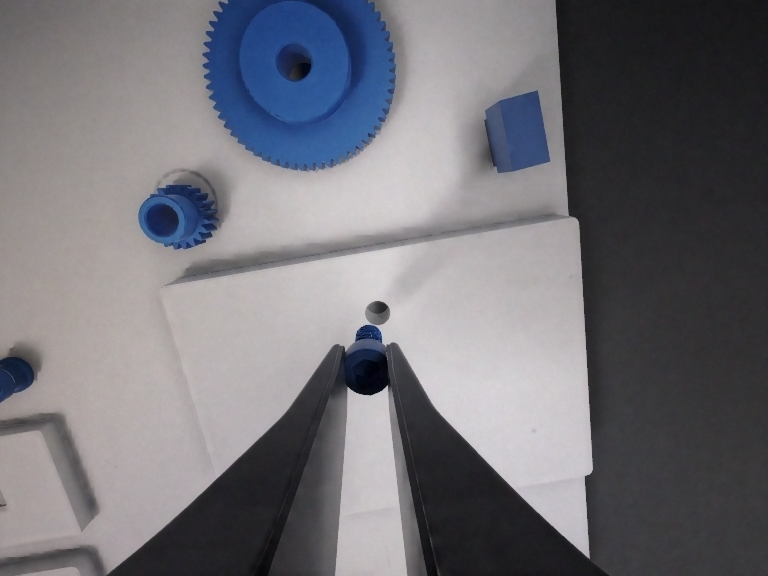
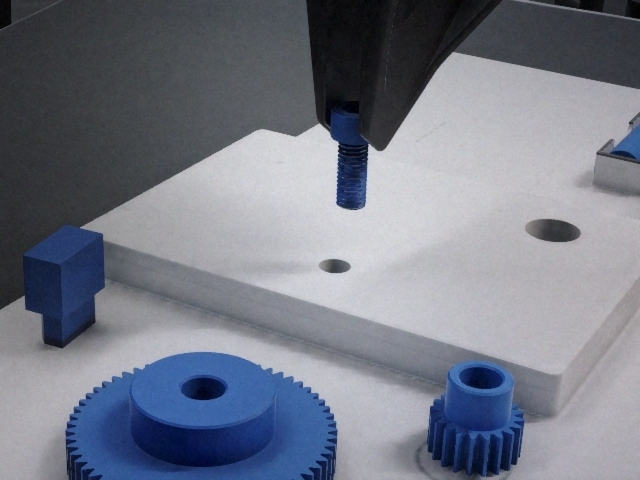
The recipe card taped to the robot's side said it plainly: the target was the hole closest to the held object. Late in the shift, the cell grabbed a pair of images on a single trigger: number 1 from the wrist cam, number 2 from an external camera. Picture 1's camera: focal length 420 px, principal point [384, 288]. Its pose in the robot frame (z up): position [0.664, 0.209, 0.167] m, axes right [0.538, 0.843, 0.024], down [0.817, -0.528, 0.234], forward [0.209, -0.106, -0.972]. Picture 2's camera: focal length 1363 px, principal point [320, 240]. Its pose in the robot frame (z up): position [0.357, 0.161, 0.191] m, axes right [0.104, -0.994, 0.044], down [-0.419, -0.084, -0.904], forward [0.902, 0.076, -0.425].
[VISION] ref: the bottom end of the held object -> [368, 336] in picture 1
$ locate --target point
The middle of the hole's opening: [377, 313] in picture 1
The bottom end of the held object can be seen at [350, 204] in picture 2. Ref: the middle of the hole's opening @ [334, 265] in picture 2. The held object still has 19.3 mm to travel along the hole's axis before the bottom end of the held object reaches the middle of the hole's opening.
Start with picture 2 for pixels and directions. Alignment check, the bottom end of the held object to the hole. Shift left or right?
left
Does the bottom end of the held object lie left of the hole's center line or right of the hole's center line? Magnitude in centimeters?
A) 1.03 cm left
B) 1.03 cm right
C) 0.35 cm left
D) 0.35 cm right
D
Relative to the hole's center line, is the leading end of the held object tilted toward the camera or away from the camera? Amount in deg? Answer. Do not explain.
away, 1°
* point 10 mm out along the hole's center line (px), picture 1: [377, 321]
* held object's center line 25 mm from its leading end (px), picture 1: [366, 367]
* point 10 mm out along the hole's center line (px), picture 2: [336, 233]
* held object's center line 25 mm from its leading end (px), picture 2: [355, 119]
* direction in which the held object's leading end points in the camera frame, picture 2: [-0.04, 0.90, 0.44]
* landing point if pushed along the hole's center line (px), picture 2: [347, 266]
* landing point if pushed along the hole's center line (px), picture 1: [369, 318]
